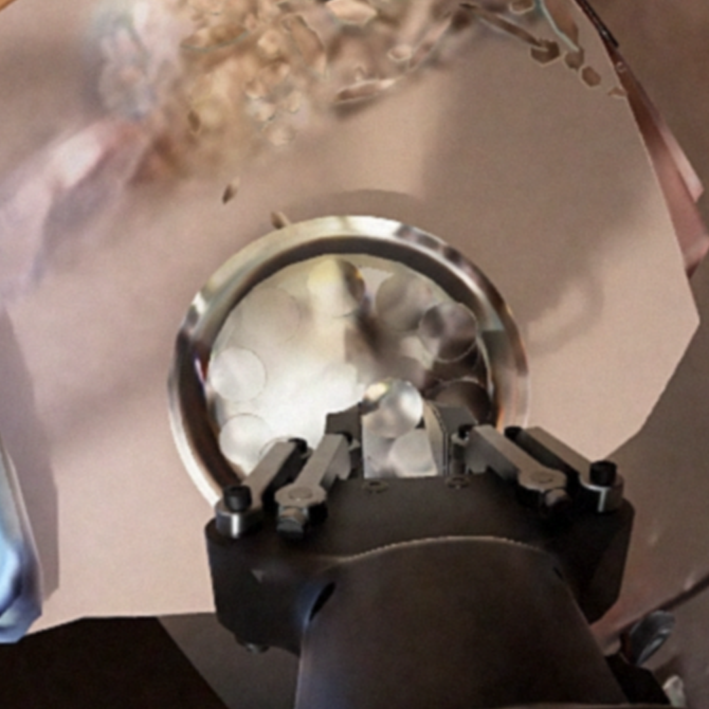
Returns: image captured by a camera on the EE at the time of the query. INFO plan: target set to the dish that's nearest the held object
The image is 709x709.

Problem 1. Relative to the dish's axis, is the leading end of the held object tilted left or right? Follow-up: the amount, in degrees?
Unclear from this view: somewhere between 23.0 degrees left and 5.0 degrees right. A closer look or another angle would help.
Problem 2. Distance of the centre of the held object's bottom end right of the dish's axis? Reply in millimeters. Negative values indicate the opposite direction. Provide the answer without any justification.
16.3
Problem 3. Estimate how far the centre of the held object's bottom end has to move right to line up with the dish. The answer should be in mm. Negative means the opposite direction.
-16.3
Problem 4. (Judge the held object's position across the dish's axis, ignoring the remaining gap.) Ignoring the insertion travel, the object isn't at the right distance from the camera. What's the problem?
It's too far from the camera.
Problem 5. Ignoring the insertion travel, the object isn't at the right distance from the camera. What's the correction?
Bring it closer to the camera.
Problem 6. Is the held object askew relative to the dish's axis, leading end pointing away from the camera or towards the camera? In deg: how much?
Hard to tell from this view: somewhere between 14.0 degrees towards and 15.0 degrees away. I'd look again from closer, or from another side.
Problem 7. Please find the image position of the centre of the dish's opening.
(349, 403)
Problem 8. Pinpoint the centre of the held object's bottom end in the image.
(391, 407)
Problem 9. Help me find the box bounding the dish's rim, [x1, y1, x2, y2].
[179, 228, 518, 555]
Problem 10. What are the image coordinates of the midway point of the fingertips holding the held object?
(391, 406)
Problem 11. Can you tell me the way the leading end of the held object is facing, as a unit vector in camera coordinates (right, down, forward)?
[0.00, -0.06, 1.00]
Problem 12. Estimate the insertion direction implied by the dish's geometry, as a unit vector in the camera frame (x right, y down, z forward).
[0.00, -0.01, 1.00]
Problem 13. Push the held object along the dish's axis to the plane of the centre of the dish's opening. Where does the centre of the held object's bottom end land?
(391, 406)
